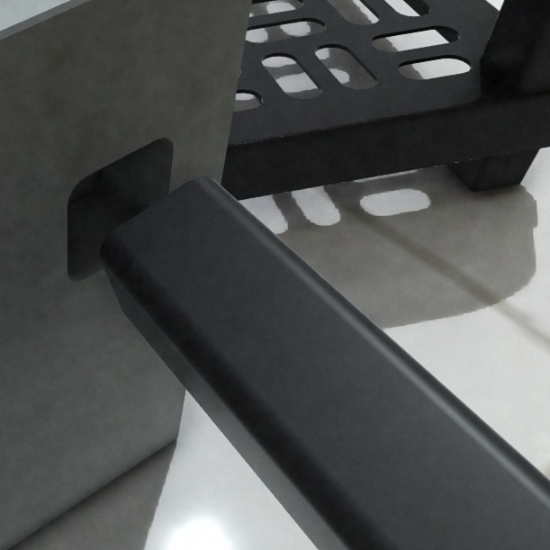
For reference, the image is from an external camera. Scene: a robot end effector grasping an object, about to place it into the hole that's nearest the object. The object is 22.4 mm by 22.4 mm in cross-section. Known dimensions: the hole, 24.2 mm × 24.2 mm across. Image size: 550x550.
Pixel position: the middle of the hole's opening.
[119, 212]

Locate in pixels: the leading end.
[165, 248]

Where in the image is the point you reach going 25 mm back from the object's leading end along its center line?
[252, 339]

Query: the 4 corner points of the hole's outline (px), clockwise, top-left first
[67, 186], [175, 129], [163, 234], [67, 289]

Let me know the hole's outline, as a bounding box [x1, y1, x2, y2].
[67, 129, 175, 289]

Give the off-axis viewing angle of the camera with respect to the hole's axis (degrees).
55

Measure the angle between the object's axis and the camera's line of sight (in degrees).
50

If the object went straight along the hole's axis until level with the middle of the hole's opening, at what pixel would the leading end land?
[110, 206]

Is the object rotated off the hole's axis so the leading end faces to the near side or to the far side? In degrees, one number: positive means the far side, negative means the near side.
10

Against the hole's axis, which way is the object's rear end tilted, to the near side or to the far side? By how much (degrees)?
10 degrees to the near side

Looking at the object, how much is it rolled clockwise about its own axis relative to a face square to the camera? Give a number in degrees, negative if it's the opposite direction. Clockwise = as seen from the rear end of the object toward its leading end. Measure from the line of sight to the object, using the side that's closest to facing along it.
16

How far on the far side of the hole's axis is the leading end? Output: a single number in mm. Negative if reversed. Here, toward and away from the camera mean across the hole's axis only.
-3

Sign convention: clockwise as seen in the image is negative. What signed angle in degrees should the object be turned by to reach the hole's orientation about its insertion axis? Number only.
-18

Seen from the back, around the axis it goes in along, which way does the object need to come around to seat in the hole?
Clockwise
